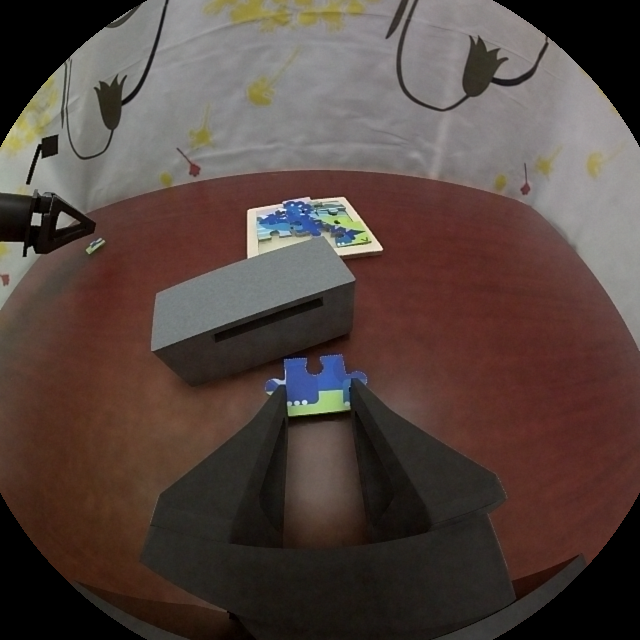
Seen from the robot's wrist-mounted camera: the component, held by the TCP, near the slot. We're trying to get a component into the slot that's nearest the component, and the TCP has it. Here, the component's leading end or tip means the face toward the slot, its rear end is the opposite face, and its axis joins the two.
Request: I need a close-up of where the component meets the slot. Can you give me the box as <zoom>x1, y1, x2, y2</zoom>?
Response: <zoom>130, 210, 410, 490</zoom>
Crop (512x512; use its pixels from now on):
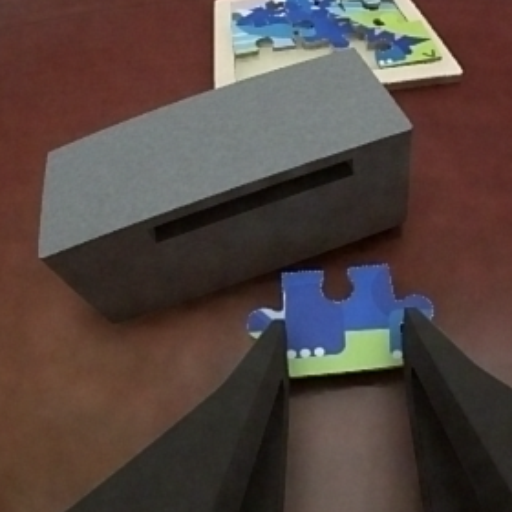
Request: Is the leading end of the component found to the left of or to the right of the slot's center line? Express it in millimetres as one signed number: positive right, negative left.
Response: 13.7
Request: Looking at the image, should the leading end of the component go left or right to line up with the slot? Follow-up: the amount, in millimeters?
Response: 13.7 mm left
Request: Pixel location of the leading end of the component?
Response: [335, 271]
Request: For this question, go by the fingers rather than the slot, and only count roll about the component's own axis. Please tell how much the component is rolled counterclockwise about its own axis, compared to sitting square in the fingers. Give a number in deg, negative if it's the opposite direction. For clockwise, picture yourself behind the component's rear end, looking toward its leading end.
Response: -2
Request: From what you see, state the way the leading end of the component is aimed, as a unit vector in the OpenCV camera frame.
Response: [-0.13, -0.79, 0.60]
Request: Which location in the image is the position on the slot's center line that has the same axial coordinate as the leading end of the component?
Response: [263, 237]
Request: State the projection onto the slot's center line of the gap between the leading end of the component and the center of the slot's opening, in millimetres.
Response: 11.3
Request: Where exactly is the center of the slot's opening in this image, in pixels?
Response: [251, 201]
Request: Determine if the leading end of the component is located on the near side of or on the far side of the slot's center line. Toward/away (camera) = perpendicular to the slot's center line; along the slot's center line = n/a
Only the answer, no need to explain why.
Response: far side
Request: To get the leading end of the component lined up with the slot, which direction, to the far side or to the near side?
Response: near side
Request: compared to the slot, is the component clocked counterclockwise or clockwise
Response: clockwise
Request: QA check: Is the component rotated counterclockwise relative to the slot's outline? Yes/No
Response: No
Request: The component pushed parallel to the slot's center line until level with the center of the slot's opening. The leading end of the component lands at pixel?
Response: [321, 239]
